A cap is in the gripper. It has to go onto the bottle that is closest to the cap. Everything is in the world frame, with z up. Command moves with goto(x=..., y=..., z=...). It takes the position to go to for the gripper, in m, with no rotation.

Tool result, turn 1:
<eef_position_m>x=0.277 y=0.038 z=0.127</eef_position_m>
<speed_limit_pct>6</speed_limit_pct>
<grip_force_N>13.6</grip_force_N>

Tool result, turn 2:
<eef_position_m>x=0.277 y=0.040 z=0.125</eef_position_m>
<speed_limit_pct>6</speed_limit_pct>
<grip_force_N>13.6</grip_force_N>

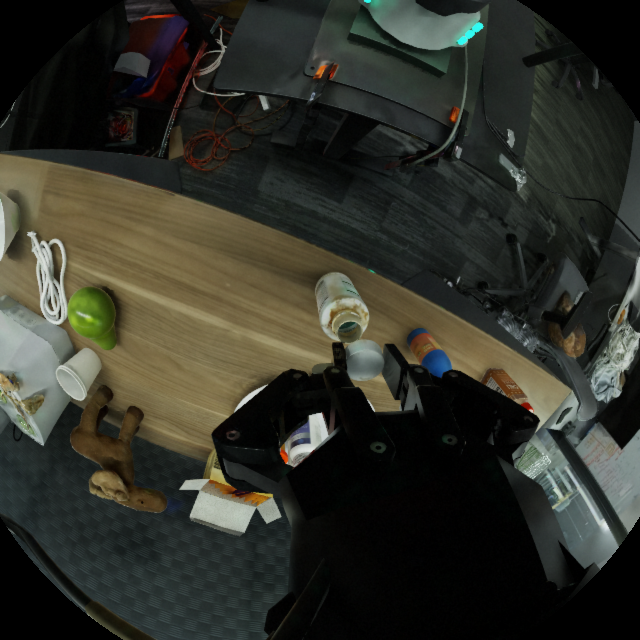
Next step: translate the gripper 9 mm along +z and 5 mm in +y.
goto(x=0.277, y=0.045, z=0.134)
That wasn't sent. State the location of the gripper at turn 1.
x=0.277 y=0.038 z=0.127
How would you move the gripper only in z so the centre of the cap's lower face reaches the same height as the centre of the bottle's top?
goto(x=0.277, y=0.040, z=0.093)
